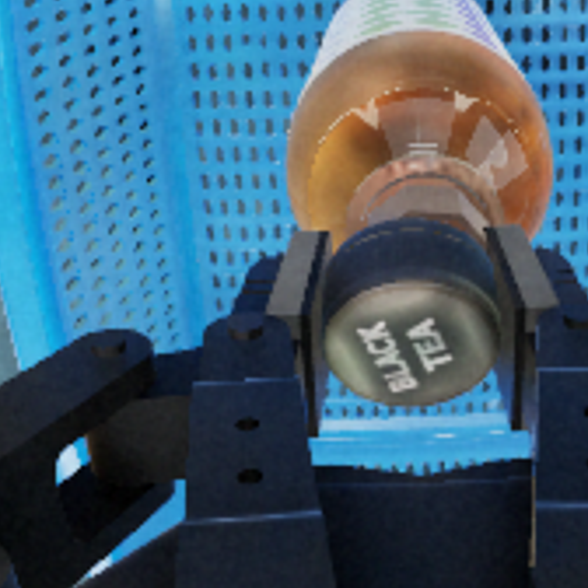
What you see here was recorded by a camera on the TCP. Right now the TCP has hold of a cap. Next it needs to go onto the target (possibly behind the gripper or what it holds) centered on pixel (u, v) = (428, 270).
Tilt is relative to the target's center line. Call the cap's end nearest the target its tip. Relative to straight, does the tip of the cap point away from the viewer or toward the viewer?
toward

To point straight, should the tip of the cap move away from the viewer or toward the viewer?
away

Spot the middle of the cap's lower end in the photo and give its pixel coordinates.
[409, 287]

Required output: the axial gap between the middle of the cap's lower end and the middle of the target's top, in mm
5.8 mm

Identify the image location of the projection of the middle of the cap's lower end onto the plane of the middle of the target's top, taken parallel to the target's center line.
[408, 272]
